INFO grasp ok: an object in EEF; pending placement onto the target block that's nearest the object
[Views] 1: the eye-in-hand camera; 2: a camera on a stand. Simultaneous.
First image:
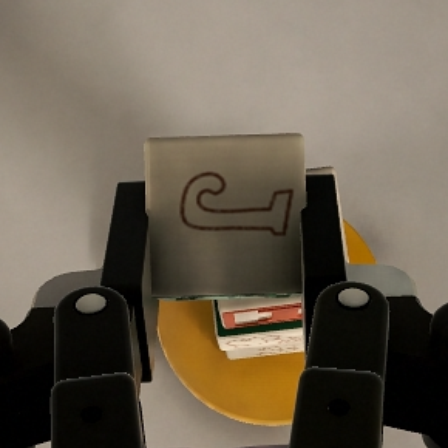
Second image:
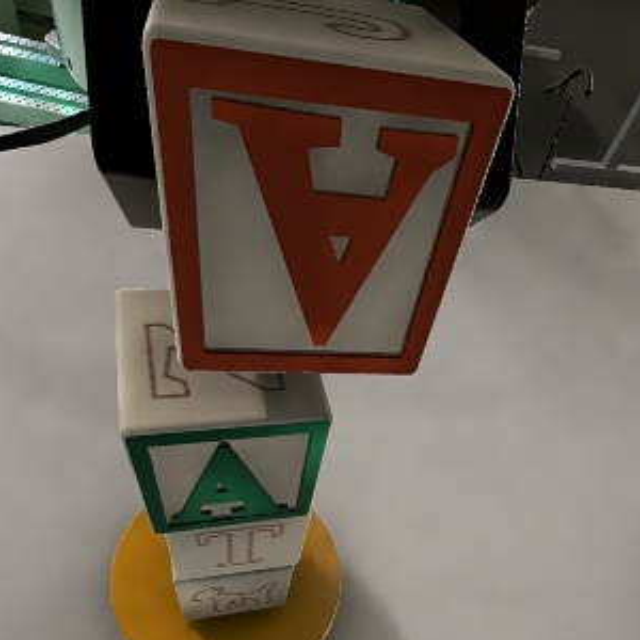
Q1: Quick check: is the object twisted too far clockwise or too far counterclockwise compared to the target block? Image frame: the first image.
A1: clockwise

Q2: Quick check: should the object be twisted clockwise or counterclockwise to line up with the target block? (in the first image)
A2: counterclockwise

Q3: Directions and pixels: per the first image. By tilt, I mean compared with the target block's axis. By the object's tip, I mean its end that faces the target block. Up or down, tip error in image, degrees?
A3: Up 7°

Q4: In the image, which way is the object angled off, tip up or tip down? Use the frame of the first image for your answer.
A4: Tip up

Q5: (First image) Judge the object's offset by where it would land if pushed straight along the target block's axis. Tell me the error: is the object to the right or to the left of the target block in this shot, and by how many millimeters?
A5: To the left, 10 millimeters
